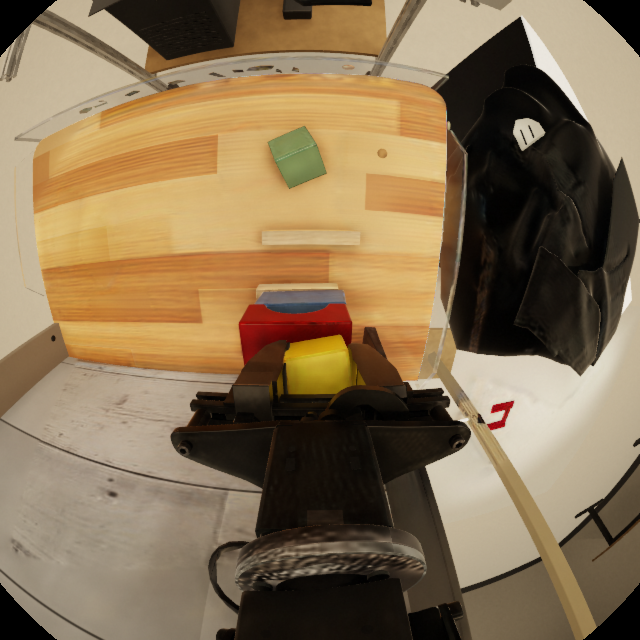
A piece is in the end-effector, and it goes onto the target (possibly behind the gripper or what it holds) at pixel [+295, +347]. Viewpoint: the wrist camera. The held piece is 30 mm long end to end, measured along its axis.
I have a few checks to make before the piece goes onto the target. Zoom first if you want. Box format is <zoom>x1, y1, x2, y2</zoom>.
<zoom>180, 230, 430, 480</zoom>
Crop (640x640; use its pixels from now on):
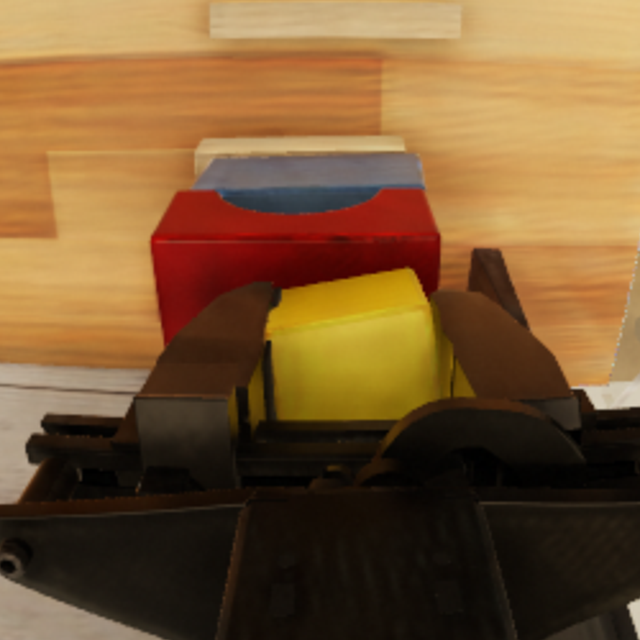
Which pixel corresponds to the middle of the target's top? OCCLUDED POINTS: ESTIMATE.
x=295, y=300
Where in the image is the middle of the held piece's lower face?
x=355, y=346
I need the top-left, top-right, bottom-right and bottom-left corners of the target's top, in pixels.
x=147, y=236, x=442, y=233, x=436, y=358, x=164, y=359
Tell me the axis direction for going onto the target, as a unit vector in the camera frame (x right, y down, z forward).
[-0.03, -0.38, 0.92]
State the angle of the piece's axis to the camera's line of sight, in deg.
17 deg
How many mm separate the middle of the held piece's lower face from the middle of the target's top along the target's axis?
7.1 mm
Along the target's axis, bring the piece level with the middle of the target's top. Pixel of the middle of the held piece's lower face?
x=354, y=329
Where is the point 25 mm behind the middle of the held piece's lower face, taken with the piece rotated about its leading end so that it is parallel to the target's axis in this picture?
x=359, y=419
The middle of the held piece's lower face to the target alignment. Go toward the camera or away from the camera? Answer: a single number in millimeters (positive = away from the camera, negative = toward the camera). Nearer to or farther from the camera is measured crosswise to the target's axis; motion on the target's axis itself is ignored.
-6.6
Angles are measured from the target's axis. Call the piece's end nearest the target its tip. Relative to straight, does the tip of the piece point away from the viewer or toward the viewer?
away
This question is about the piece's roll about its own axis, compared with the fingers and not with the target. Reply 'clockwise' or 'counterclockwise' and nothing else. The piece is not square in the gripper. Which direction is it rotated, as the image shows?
counterclockwise
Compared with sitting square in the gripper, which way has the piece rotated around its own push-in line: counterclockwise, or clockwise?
It has rotated counterclockwise, by 9 degrees.
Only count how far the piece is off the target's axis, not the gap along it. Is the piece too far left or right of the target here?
right
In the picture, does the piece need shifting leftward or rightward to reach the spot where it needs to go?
It needs shifting leftward.
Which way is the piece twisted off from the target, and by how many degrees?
Counterclockwise, 9°
